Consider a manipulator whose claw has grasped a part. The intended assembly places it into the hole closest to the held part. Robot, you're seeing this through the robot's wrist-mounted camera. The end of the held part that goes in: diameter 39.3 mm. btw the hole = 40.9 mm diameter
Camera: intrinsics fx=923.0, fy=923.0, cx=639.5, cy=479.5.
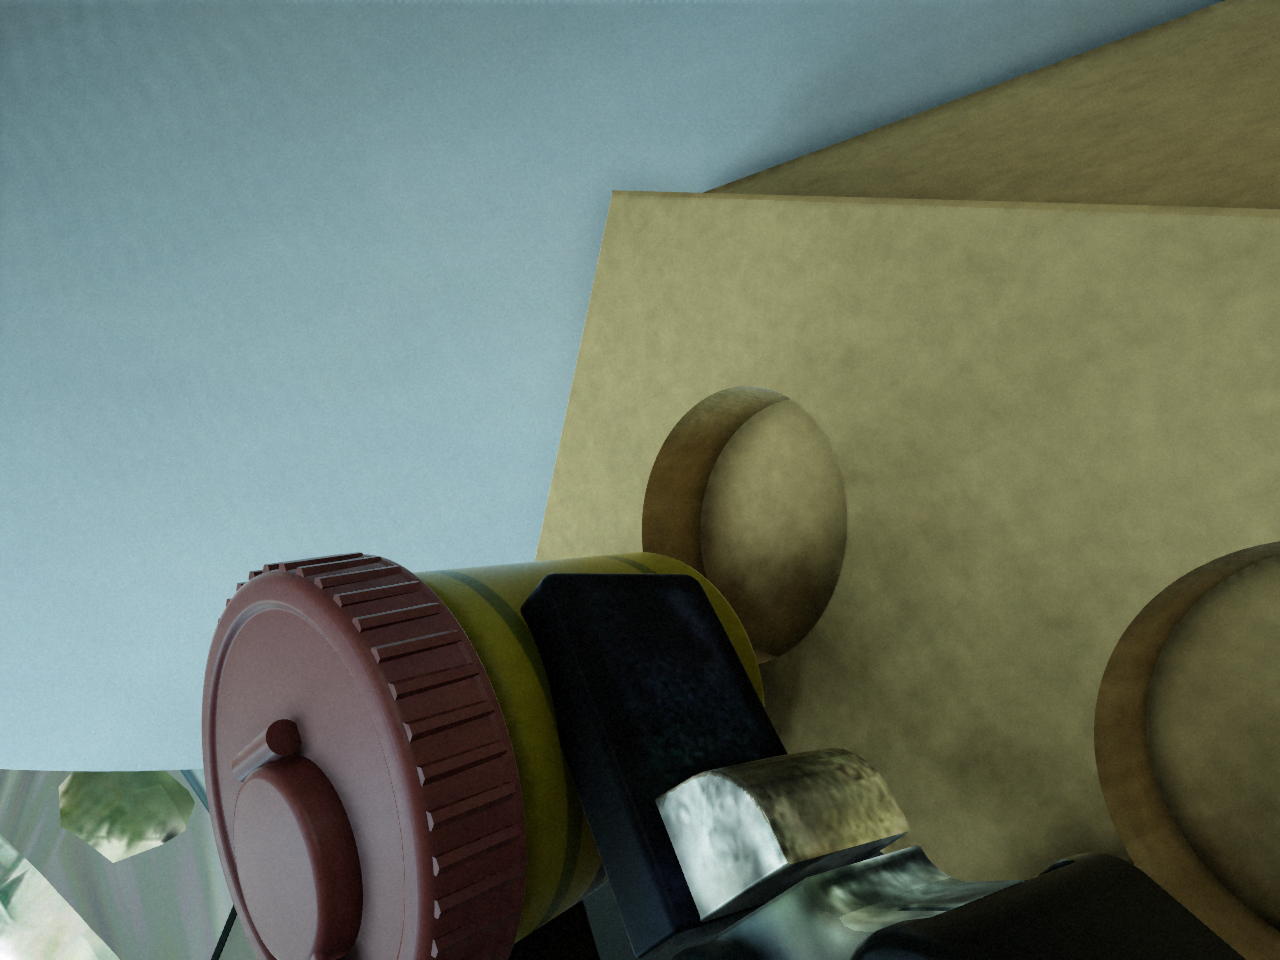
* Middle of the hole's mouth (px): (732, 524)
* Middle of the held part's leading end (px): (660, 682)
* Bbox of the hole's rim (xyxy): [642, 386, 846, 665]
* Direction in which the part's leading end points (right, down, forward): [0.69, -0.07, 0.72]
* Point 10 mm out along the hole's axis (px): (683, 521)
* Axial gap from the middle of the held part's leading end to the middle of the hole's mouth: 9 mm
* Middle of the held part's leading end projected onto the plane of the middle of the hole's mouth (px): (707, 678)

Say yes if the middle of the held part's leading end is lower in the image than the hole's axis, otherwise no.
Yes

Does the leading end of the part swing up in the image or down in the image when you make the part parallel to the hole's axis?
Down

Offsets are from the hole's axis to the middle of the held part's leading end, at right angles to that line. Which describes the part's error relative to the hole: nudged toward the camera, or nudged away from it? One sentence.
It's nudged away from the camera.

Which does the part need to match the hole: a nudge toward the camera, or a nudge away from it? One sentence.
It needs a nudge toward the camera.

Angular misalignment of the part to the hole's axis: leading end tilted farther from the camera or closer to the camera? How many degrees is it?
4.6° farther

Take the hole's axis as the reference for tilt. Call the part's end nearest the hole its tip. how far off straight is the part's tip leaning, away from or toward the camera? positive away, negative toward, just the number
+4.6°
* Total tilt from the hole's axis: 9.8°
